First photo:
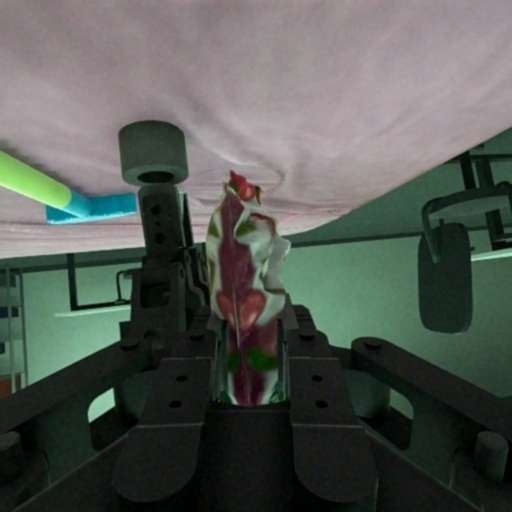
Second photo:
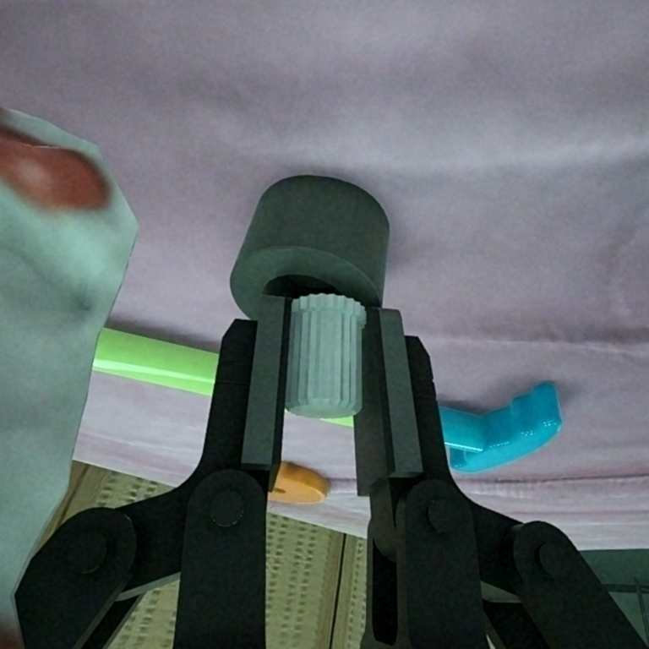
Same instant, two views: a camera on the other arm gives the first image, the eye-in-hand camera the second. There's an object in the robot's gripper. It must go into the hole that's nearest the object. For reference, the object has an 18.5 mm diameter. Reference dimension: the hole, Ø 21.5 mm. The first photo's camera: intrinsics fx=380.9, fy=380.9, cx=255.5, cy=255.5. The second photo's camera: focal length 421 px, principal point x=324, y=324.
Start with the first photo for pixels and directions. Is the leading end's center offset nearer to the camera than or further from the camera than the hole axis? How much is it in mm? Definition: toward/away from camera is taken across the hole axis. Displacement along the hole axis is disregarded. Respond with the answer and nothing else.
further, 4 mm
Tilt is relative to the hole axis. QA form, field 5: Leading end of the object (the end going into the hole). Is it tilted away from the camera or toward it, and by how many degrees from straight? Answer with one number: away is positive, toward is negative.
-11°
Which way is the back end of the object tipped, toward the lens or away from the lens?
Away from the lens
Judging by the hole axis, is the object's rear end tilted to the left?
yes
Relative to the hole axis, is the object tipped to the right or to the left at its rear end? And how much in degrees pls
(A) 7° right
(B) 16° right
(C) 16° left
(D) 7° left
D
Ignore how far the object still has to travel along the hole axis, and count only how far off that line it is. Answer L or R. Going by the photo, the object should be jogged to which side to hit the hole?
L
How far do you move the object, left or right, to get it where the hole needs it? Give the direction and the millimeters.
7 mm left
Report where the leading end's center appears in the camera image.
x=169, y=187
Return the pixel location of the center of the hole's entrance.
x=156, y=177
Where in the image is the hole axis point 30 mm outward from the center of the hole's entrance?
x=161, y=226
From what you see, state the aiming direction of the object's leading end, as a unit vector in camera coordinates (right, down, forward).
[0.03, -1.00, -0.05]
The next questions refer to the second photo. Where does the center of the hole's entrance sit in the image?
x=304, y=303
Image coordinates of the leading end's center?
x=325, y=312
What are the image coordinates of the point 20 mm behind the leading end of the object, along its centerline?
x=322, y=396
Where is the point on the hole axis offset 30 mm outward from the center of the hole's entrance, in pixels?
x=277, y=414
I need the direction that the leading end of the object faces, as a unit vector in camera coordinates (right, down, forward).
[0.03, -0.92, 0.40]
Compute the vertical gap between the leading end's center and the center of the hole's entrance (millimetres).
6 mm
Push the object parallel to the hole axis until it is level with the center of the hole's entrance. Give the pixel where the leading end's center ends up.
x=329, y=293
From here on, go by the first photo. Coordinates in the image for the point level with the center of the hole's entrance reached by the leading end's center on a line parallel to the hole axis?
x=168, y=178
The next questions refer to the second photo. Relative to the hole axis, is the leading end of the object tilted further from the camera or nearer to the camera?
nearer
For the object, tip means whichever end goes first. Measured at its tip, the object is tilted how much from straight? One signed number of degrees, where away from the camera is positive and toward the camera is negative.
-10°
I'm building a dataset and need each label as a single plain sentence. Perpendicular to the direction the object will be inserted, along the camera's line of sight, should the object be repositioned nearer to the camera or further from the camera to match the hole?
It should be repositioned further from the camera.
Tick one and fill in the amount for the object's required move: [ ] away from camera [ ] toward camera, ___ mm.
Away from camera, 6 mm
